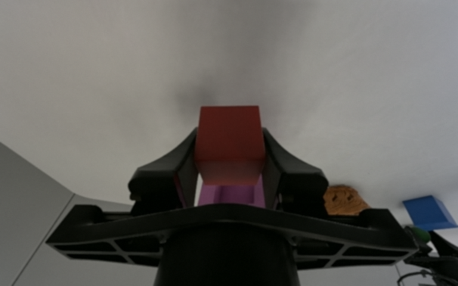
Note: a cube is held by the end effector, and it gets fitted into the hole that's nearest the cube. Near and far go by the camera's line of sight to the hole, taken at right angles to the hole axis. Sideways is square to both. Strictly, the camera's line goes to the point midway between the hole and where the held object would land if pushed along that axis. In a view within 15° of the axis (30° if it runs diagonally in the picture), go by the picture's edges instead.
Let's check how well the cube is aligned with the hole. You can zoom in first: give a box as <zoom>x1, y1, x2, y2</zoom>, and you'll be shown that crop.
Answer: <zoom>160, 100, 320, 260</zoom>
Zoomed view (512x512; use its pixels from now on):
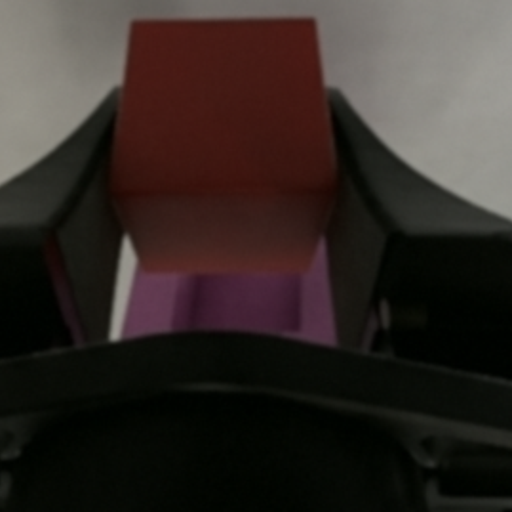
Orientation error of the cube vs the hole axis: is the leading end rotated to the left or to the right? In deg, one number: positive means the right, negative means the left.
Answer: -10
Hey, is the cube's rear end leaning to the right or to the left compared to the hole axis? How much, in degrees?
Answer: Right, 10°
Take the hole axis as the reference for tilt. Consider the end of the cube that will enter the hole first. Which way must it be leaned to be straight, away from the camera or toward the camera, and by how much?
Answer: Toward the camera, 11°
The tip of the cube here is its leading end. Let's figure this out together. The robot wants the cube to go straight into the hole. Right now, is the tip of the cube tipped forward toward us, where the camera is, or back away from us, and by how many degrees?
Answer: Back away from us, 11 degrees.
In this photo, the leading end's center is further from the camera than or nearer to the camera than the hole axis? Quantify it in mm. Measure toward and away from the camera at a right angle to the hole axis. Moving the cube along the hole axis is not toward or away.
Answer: Nearer, 8 mm
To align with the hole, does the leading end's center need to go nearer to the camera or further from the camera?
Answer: Further
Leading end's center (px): (225, 195)
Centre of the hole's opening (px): (239, 265)
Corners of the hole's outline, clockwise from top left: (189, 211), (303, 207), (300, 332), (169, 330)
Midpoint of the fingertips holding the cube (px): (225, 121)
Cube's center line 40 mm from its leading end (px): (223, 115)
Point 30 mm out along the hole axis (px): (219, 225)
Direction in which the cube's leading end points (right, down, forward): [0.02, 0.55, 0.84]
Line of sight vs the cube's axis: 27°
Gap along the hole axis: 55 mm
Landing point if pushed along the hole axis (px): (262, 277)
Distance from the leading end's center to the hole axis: 10 mm
